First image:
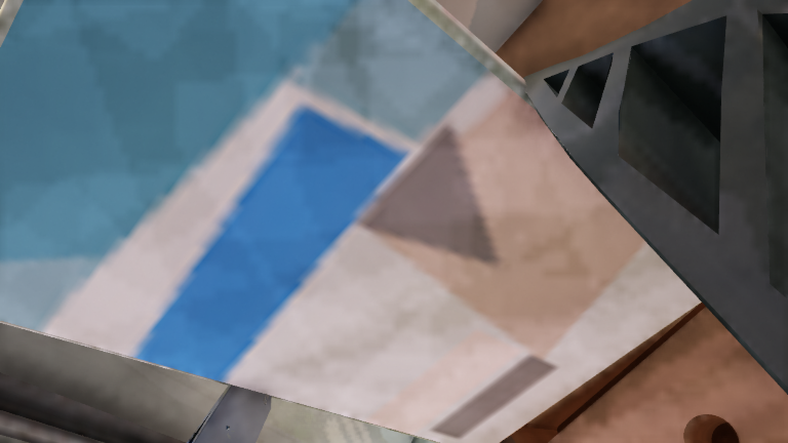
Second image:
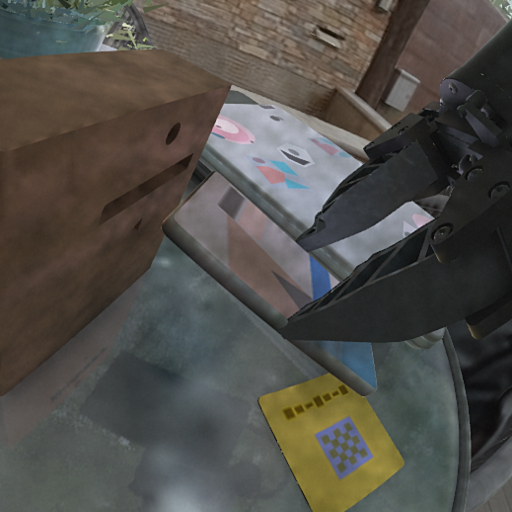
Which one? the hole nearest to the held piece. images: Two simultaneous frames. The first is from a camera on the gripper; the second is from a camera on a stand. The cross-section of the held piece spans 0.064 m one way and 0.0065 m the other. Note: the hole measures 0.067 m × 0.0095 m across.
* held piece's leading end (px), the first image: (589, 364)
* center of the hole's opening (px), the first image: (623, 346)
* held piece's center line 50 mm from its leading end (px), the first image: (410, 276)
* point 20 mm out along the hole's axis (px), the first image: (593, 331)
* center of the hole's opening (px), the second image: (153, 183)
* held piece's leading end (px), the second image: (191, 192)
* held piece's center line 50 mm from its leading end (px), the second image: (280, 273)
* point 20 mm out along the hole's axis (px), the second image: (194, 210)
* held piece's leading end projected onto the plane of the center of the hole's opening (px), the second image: (162, 174)
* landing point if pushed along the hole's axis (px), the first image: (611, 372)

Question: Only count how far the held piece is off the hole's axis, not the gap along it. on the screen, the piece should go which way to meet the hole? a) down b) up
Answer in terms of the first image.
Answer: b

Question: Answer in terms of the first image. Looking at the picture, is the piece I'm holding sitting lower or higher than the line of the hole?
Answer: lower

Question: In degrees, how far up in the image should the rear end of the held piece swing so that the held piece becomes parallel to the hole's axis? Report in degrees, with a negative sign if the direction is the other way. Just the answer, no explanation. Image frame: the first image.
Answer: -2

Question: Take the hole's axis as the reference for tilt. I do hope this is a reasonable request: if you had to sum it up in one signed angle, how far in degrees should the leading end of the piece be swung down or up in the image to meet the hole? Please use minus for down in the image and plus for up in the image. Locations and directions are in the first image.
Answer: +2°

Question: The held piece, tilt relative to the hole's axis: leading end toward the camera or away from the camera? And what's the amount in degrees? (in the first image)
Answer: toward, 15°

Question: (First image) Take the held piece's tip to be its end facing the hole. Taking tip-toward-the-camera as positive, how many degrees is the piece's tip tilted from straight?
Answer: 15 degrees

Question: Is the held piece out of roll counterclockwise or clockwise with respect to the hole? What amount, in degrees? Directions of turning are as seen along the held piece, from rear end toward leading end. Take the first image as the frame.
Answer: clockwise, 8°

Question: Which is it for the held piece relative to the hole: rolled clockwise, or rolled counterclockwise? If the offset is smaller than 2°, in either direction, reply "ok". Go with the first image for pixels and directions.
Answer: clockwise
